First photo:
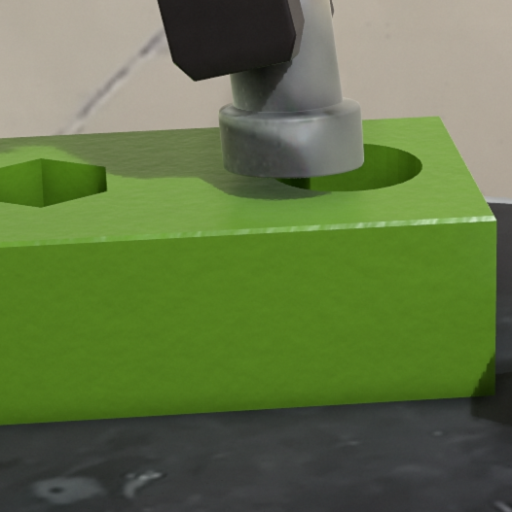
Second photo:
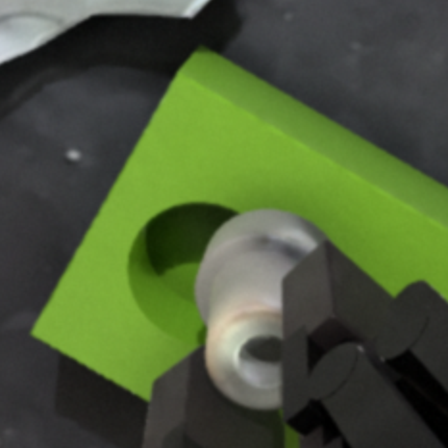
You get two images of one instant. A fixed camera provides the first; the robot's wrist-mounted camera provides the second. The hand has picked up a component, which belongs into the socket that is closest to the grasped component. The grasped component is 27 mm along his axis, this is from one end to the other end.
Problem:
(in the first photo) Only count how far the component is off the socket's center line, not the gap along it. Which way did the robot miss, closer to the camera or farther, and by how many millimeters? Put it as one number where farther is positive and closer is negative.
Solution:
-7.8 mm
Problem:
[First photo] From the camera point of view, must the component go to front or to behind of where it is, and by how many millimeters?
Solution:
To behind, 7.8 mm
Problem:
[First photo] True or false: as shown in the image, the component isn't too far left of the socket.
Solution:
False
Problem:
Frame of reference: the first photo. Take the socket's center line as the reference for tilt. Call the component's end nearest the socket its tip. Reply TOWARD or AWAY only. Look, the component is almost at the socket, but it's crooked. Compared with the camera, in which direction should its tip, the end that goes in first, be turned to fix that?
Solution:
AWAY
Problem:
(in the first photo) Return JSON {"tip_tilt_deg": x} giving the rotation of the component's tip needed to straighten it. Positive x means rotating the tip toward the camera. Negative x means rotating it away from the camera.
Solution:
{"tip_tilt_deg": -8}
